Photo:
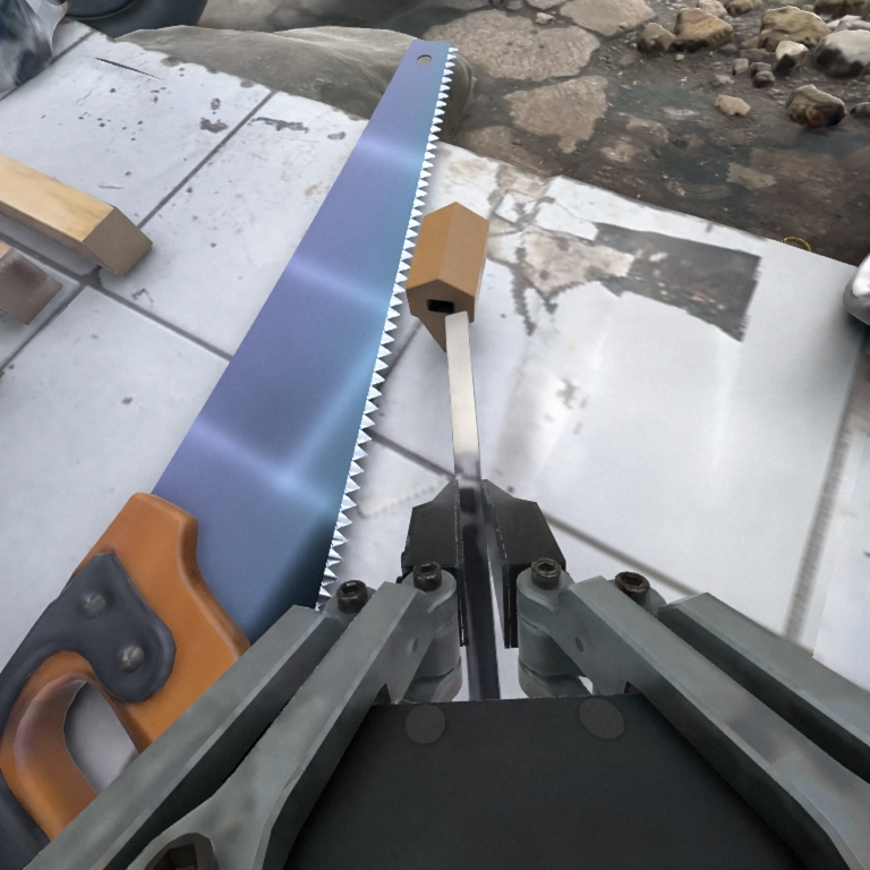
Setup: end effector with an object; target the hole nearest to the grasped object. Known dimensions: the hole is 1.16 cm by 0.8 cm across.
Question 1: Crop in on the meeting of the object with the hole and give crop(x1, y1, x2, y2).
crop(400, 270, 520, 390)
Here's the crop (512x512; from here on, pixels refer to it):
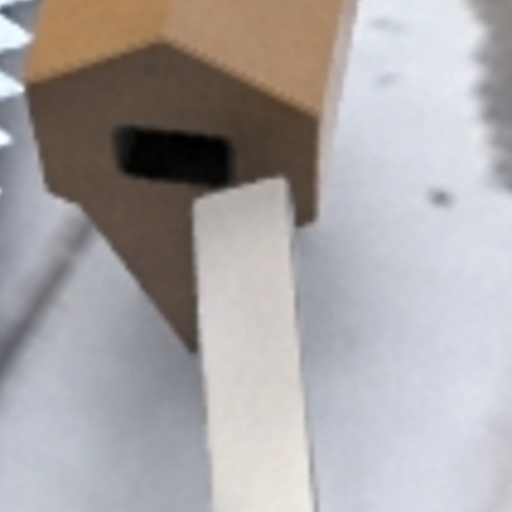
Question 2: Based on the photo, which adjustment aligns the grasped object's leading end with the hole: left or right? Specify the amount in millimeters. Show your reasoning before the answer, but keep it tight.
Leading end at (242,203), hole at (174,157)
Gap along the axis ≈ 5.0 mm
Pushed straight in, it lands at (251,162)
Its miss has a component of 76.5 px right
Scale that way ≈ 9.86 px/mm
Offset = 76.5 / 9.86 = 7.8 mm
=> 7.8 mm left
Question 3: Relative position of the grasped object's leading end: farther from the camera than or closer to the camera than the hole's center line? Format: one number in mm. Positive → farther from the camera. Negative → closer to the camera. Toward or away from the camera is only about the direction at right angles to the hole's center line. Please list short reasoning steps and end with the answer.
Leading end at (242,203), hole at (174,157)
Gap along the axis ≈ 5.0 mm
Pushed straight in, it lands at (251,162)
Its miss has a component of 12.0 px closer to the camera
Scale that way ≈ 6.13 px/mm
Offset = 12.0 / 6.13 = 2.0 mm
=> -2.0
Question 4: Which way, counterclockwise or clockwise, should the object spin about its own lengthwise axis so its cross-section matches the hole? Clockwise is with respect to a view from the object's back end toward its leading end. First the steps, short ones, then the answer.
Across its leading end, its midline runs from (194,212) to (291,195)
Matched to the hole, that would run from (193,207) to (291,199)
So it's rolled about 8° counterclockwise
=> Clockwise
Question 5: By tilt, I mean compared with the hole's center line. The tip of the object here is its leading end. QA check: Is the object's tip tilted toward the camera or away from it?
The tip is tilted 6° away from the camera.
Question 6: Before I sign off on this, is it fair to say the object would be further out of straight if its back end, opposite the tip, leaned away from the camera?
No
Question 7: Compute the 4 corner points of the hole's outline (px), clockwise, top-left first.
(114,125), (228,138), (230,188), (122,175)
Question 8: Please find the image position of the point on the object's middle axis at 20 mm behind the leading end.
(255,371)
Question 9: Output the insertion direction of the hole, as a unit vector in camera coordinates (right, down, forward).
[0.19, -0.93, 0.31]
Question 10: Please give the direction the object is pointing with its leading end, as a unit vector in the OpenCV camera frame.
[-0.04, -0.92, 0.39]
